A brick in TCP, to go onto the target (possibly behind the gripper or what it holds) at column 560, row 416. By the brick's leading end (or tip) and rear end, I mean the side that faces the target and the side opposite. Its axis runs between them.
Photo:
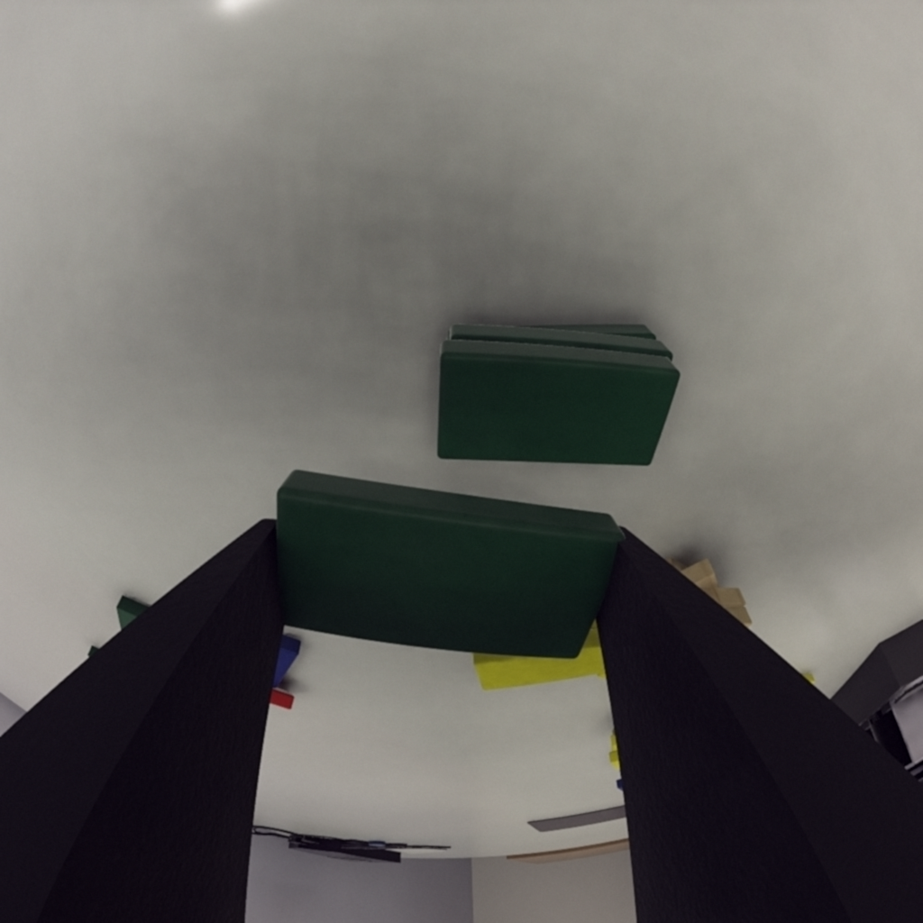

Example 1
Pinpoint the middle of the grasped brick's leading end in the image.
(443, 560)

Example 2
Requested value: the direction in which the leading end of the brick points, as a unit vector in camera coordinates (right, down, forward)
[-0.03, -0.37, 0.93]

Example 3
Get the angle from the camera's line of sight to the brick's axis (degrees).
34°

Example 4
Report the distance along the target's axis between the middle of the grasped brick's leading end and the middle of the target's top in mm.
26 mm

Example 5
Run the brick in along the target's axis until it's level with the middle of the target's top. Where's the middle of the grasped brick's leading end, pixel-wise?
(445, 446)

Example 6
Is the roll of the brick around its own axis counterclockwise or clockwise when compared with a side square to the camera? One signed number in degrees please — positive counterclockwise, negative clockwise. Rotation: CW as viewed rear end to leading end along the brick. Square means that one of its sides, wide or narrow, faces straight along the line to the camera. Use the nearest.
-9

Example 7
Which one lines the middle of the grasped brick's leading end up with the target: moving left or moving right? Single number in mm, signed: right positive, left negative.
21

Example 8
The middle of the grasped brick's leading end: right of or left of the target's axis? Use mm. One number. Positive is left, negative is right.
21

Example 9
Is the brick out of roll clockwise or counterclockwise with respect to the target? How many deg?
clockwise, 7°

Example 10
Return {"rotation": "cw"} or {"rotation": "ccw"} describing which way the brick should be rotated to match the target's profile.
{"rotation": "ccw"}

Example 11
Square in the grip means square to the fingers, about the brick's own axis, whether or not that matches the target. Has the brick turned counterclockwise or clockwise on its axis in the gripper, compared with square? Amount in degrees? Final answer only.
clockwise, 7°

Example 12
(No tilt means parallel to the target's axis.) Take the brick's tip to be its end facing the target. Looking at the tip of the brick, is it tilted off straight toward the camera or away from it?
Away

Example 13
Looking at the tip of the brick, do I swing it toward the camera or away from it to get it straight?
Toward

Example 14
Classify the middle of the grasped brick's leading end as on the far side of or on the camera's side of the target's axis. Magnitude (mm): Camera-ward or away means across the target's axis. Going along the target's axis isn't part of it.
far side, 2 mm

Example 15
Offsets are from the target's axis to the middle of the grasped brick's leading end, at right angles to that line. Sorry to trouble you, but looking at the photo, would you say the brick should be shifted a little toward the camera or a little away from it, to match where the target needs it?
toward

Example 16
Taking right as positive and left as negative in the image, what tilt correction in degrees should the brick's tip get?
4°

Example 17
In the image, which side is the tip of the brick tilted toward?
Left

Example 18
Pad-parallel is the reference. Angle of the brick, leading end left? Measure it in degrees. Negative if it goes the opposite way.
0

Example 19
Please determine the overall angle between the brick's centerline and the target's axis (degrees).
16°
